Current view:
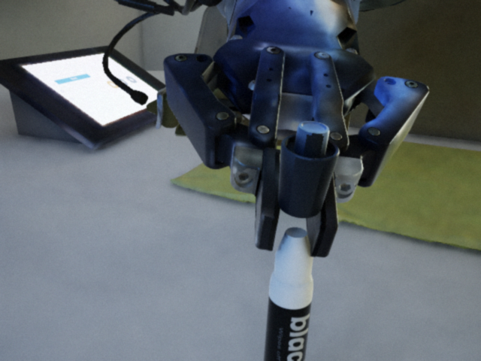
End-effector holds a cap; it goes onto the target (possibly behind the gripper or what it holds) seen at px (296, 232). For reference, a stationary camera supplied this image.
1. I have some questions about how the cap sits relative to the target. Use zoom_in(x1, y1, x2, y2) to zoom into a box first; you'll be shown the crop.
zoom_in(190, 130, 350, 290)
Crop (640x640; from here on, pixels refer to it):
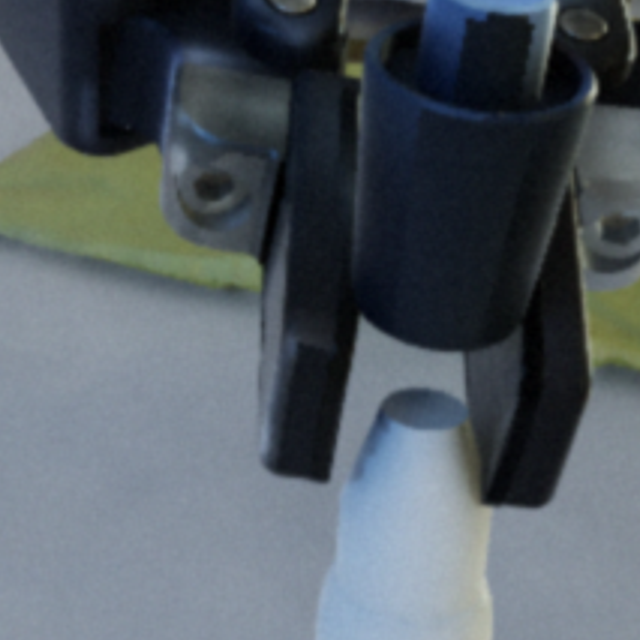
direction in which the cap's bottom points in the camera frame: [-0.08, 0.85, 0.51]
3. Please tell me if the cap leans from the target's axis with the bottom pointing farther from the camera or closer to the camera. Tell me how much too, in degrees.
8 degrees farther
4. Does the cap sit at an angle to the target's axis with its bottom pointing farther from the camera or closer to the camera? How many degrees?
8 degrees farther
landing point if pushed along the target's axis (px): (424, 424)
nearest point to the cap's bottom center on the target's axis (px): (436, 288)
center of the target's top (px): (424, 408)
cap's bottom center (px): (436, 302)
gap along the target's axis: 12.5 mm
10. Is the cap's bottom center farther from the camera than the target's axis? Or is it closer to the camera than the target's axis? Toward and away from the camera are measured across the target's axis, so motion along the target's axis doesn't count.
closer
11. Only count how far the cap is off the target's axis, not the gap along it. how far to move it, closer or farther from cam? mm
farther, 3.0 mm
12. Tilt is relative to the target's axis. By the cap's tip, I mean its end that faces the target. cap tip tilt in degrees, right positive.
-4
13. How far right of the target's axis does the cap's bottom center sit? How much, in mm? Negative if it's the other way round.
0.1
